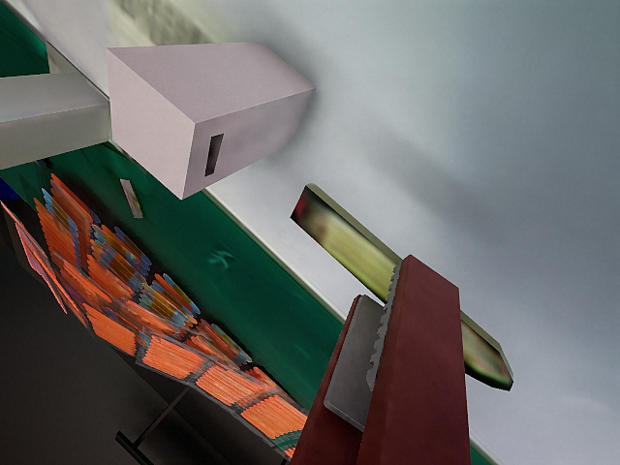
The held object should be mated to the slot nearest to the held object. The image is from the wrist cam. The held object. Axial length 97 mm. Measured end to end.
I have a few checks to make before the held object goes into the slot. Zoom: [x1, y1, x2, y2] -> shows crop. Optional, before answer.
[150, 50, 450, 350]
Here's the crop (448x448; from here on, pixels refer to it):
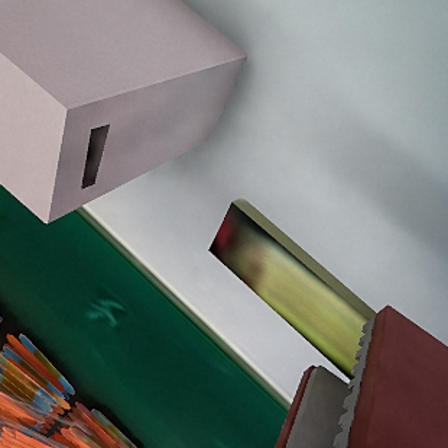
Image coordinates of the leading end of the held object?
(221, 224)
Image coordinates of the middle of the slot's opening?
(93, 159)
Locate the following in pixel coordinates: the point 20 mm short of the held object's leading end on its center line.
(283, 278)
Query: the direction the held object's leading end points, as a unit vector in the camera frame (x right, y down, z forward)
[-0.74, -0.66, 0.10]
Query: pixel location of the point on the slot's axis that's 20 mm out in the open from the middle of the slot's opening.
(153, 210)
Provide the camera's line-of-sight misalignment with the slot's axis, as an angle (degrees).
62
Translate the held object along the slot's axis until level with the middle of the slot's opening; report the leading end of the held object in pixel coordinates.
(118, 136)
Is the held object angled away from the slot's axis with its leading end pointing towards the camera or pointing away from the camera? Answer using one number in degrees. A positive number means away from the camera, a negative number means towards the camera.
2
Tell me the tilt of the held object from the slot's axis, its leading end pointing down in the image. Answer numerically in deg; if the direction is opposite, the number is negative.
-1
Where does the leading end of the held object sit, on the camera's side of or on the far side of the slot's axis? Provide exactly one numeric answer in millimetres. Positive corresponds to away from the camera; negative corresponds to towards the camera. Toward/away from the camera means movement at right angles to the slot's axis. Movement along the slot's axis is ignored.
2
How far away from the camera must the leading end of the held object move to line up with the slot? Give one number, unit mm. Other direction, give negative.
-2
